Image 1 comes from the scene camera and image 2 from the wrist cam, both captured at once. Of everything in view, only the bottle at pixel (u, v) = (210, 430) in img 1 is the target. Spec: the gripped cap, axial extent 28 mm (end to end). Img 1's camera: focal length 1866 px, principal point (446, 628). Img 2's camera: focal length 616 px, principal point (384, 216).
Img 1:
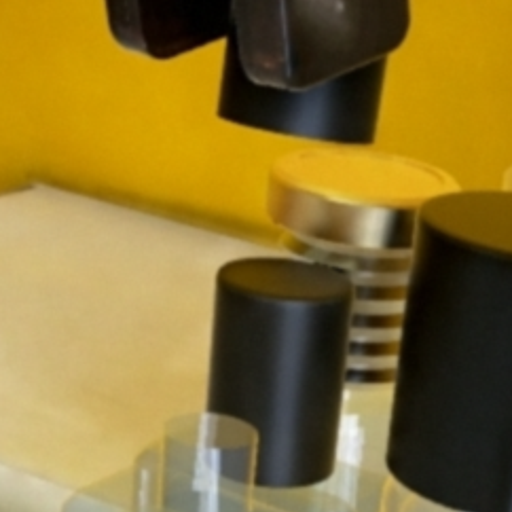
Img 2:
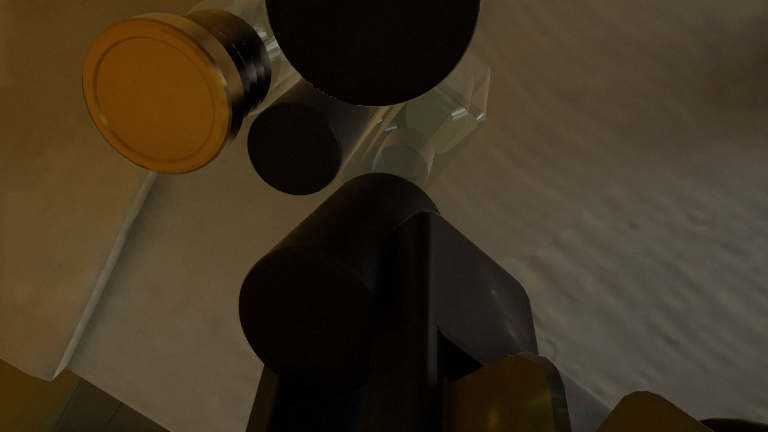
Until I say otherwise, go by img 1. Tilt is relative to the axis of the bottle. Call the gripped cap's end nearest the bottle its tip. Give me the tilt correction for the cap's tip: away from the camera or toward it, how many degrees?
Away from the camera, 8°
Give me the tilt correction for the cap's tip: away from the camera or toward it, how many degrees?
Away from the camera, 8°
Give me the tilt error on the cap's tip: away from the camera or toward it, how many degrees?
Toward the camera, 8°
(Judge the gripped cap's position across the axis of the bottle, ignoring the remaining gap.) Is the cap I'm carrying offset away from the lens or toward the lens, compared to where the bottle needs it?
It's offset toward the lens.
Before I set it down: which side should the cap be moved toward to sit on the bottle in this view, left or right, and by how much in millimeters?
Left, 7.4 millimeters
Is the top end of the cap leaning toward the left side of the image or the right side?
Right side
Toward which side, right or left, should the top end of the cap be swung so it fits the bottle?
left
